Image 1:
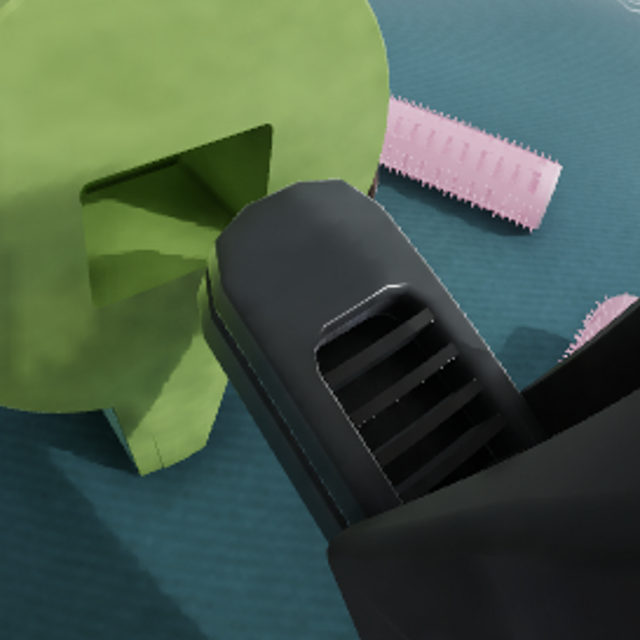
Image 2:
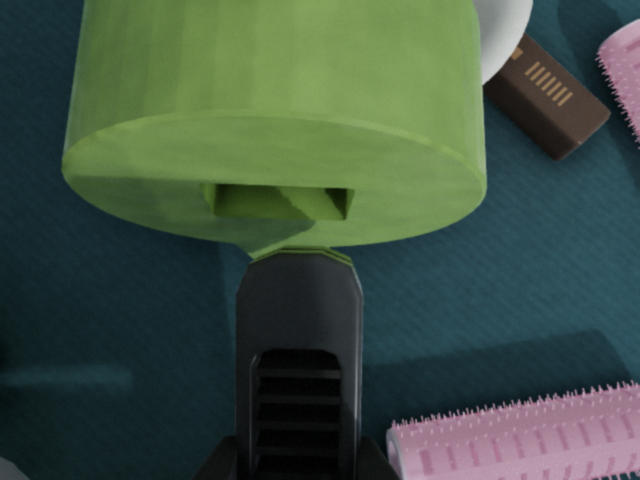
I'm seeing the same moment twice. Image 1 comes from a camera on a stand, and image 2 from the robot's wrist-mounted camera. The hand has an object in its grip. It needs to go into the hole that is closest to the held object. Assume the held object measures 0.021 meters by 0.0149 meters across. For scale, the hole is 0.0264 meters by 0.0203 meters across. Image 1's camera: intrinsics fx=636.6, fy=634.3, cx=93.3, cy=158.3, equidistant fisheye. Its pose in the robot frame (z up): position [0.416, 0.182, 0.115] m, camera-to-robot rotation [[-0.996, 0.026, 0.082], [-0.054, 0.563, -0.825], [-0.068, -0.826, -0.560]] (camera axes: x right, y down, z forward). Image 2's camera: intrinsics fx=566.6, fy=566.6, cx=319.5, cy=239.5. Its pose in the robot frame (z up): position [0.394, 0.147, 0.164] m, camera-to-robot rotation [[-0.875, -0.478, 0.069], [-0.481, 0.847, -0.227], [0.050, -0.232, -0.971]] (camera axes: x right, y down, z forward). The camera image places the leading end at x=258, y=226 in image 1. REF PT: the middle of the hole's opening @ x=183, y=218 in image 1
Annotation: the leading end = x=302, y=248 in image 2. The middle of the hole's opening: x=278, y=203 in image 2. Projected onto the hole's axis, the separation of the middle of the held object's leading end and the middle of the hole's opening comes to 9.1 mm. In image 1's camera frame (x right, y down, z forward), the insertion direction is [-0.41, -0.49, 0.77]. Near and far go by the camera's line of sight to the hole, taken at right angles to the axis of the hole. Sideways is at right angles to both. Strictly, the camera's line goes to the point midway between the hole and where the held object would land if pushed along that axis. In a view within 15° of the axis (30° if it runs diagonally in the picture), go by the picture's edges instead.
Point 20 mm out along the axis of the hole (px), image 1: x=278, y=323
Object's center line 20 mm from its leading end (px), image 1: x=357, y=369
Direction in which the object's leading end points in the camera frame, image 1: [-0.43, -0.72, 0.55]
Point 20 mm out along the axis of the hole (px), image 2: x=273, y=312
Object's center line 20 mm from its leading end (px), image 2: x=301, y=361
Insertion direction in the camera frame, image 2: [0.03, -0.97, 0.23]
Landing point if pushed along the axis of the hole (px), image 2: x=304, y=199
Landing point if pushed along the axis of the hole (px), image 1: x=215, y=185

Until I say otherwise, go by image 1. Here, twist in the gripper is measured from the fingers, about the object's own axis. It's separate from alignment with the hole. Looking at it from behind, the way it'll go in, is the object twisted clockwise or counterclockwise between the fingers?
counterclockwise

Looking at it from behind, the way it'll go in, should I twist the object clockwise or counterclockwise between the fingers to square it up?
clockwise

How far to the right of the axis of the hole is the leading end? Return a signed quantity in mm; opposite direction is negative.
6

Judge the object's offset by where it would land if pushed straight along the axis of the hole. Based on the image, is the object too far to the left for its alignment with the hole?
No

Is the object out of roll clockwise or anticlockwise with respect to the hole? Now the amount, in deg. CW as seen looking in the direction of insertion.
4° anticlockwise

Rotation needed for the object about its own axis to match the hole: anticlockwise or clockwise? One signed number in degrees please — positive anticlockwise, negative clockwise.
-4

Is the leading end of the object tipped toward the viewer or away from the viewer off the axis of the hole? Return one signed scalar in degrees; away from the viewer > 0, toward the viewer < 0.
-16

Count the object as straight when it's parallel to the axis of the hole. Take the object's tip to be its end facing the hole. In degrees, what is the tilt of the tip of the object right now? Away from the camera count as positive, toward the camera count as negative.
-16°

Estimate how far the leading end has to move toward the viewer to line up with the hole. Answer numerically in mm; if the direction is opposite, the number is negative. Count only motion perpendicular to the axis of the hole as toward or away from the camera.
0
